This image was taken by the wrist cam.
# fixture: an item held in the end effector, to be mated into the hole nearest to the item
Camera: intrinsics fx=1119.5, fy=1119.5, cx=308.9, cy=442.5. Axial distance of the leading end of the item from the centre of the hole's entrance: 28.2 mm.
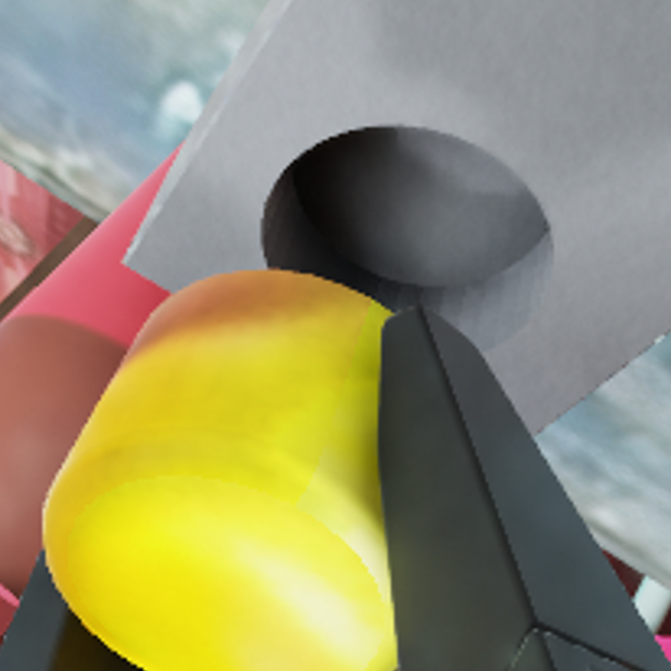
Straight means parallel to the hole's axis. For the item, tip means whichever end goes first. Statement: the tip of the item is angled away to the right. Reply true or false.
true
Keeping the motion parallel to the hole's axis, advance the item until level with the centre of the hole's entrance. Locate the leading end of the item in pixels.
(348, 233)
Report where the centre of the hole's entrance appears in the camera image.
(403, 255)
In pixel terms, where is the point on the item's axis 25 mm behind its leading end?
(227, 584)
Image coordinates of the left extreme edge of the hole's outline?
(262, 215)
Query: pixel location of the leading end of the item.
(295, 401)
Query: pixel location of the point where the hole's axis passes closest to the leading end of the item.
(359, 425)
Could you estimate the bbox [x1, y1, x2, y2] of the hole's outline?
[261, 125, 553, 363]
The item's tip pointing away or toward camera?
away
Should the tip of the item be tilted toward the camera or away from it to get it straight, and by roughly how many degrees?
Toward the camera, 6°
